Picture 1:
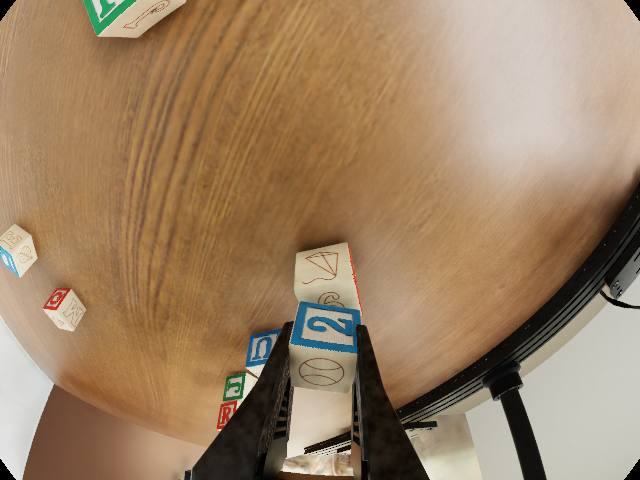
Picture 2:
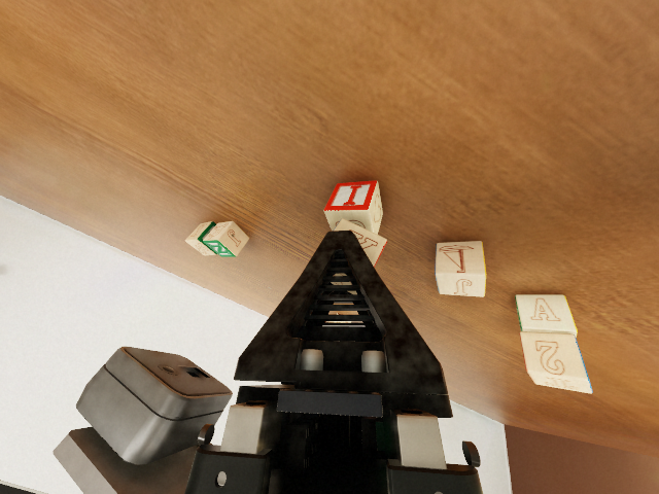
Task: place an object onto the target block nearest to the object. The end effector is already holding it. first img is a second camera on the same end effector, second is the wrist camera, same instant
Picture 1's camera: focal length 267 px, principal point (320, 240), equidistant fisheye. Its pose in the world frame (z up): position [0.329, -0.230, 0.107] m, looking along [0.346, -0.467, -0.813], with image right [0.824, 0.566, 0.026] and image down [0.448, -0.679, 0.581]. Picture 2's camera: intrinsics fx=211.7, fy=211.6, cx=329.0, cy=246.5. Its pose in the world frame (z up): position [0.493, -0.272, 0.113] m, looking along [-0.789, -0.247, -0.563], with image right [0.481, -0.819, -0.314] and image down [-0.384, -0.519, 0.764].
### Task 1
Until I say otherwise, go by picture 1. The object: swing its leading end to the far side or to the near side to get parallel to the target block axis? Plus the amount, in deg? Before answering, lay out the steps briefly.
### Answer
If it were straight, the object would be seen about 54° from end-on
It's seen about 42° from end-on
Its tail end leans 54 - 42 = 12° to the near side, so its leading end points to the far side
Answer: 12° to the near side

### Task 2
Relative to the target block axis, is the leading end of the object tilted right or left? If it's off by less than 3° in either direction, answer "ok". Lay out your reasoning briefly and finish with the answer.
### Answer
Leading end at (325, 327)
30 mm back along its center line: (321, 372)
If it were straight, that would be at (328, 380)
The difference has a component of 6.0 px left
At about 2.31 px/mm, that's 6.0 / 2.31 = 2.6 mm
Its tail end leans asin(2.6 / 30) = 5° that way, so its leading end points right
Answer: right

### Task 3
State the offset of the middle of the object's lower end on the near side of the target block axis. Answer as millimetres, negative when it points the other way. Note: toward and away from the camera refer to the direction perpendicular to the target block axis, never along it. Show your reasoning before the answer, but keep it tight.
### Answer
Picture 1: leading end at (325, 327), target block at (330, 305)
Picture 2: leading end at (361, 240), target block at (350, 227)
Let g be the gap along the axis, d the offset away from picture 1's camera, and s the offset to the right in picture 1
s ≈ -3.0 mm
In picture 1 it looks 11.0 mm out along the axis: 0.76 g + 0.65 d + 0.01 s = 11.0
In picture 2 it looks 9.5 mm across the axis (right is positive): 0.96 d - 0.28 s = 9.5
Solving: g = 6.8 mm, d = 9.0 mm
Answer: -9.0

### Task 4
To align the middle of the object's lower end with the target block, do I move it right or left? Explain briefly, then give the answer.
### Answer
Leading end at (325, 327), target block at (330, 305)
Gap along the axis ≈ 6.8 mm
Pushed straight on, it lands at (325, 316)
Its miss has a component of 5.8 px left
Scale that way ≈ 1.94 px/mm
Offset = 5.8 / 1.94 = 3.0 mm
Answer: right

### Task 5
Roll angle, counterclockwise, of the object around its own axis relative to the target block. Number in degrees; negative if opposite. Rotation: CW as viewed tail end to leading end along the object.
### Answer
-22

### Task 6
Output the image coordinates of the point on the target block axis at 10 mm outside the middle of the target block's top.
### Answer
(331, 321)

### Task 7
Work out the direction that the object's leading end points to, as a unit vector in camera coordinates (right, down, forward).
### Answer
[0.07, -0.39, 0.92]

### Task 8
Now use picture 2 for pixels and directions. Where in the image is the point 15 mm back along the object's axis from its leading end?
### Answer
(350, 258)

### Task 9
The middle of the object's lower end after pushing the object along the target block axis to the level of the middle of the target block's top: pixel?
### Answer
(363, 232)

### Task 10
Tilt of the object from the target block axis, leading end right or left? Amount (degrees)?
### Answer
11° right

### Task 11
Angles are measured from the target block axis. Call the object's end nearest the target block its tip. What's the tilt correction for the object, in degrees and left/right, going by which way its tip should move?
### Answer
11° left

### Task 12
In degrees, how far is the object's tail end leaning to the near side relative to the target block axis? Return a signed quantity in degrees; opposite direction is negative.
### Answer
-8

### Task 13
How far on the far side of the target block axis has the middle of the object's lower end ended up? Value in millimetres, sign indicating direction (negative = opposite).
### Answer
0.8
